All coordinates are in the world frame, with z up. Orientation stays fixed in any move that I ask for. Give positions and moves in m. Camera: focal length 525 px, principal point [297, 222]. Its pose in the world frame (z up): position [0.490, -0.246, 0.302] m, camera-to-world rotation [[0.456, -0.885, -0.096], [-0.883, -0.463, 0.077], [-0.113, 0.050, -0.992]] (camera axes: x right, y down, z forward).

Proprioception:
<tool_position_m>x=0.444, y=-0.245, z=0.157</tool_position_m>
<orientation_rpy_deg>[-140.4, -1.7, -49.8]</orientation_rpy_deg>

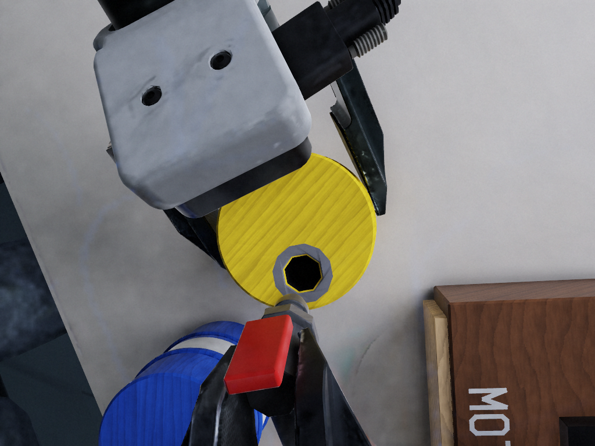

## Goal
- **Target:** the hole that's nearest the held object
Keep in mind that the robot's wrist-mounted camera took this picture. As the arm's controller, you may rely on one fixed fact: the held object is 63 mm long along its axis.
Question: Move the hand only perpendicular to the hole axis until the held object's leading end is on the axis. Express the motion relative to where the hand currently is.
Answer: x=0.009, y=0.002, z=0.000
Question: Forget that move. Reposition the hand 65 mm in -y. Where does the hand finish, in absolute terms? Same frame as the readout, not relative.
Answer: x=0.444, y=-0.310, z=0.157
